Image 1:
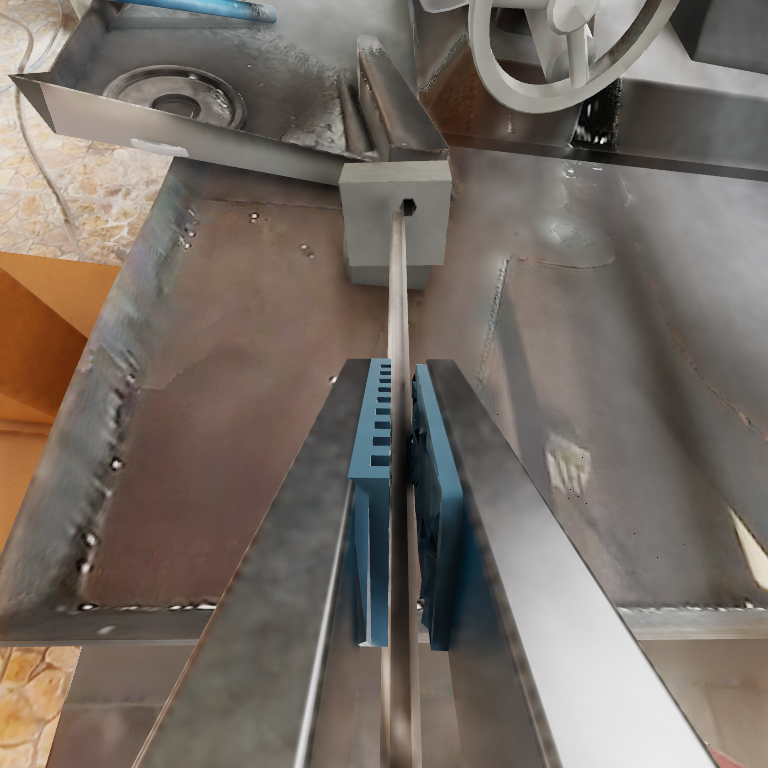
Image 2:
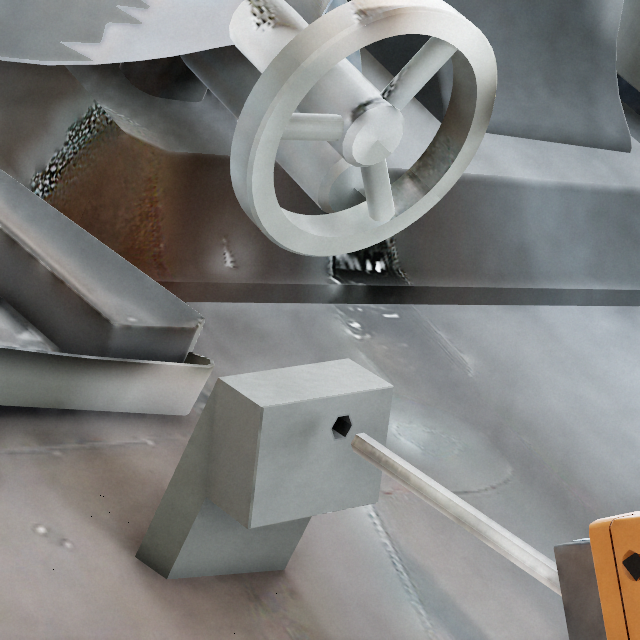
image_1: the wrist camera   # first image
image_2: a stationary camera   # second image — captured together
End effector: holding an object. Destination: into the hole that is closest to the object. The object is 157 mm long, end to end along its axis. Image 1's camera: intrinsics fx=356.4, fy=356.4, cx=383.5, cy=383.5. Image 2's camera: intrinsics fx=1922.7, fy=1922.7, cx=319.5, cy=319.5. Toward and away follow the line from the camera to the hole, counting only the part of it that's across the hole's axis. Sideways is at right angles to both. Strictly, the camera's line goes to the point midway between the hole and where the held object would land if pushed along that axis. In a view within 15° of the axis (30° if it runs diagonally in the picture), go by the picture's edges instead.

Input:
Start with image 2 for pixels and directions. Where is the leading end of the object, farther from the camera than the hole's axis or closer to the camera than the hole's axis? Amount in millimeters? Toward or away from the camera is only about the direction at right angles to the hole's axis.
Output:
Closer, 4.5 mm
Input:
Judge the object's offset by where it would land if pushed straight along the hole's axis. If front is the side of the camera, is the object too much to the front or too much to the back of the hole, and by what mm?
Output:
Too much to the front, 4.5 mm.
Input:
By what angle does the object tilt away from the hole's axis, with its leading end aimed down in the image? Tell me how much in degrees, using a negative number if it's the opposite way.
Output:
-1
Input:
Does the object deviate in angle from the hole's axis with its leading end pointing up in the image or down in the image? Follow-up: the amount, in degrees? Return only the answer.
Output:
Up, 1 deg
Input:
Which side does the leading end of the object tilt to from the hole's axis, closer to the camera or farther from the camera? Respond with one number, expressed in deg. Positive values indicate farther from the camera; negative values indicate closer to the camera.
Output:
-2
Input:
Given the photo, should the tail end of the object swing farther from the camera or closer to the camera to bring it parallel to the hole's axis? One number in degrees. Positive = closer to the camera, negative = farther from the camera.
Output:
+2
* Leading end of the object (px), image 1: (397, 218)
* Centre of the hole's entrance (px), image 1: (408, 207)
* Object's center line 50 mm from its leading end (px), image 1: (398, 297)
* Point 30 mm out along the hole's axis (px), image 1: (408, 243)
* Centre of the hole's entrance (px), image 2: (341, 427)
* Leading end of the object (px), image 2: (358, 441)
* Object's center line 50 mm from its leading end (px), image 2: (473, 521)
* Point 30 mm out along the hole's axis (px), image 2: (405, 469)
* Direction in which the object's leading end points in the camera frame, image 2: [-0.58, -0.36, 0.73]
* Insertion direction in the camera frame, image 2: [-0.57, -0.34, 0.75]
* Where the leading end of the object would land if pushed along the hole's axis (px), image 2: (330, 423)
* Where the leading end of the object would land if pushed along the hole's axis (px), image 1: (398, 203)
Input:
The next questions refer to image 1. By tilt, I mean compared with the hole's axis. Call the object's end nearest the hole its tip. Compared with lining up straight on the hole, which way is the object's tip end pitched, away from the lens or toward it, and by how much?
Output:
Toward the lens, 2°
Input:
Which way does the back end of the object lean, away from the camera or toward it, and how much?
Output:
Away from the camera, 2 degrees.
